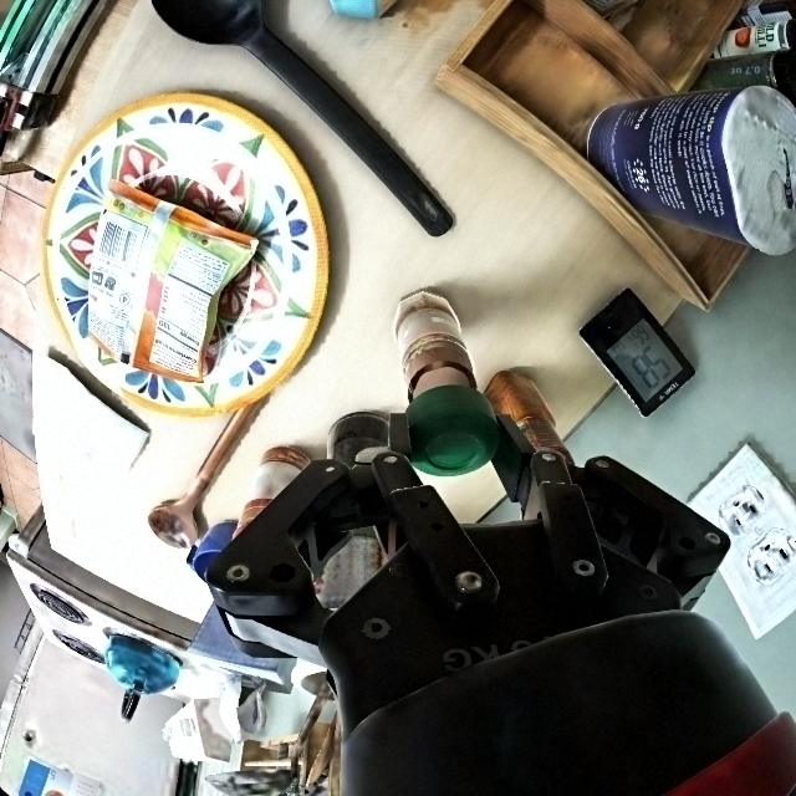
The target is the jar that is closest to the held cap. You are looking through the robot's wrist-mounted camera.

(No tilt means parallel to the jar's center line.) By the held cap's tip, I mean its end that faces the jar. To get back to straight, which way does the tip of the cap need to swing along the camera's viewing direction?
Away from the camera

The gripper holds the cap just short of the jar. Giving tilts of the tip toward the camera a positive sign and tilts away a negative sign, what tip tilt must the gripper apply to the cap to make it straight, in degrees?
-8°

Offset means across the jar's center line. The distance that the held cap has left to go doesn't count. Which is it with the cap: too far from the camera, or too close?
Too close to the camera, 2.1 mm.

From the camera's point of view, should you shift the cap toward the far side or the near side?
The far side

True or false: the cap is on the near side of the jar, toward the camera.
True

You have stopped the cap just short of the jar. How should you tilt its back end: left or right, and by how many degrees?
Right, 3°

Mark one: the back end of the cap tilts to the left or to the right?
left
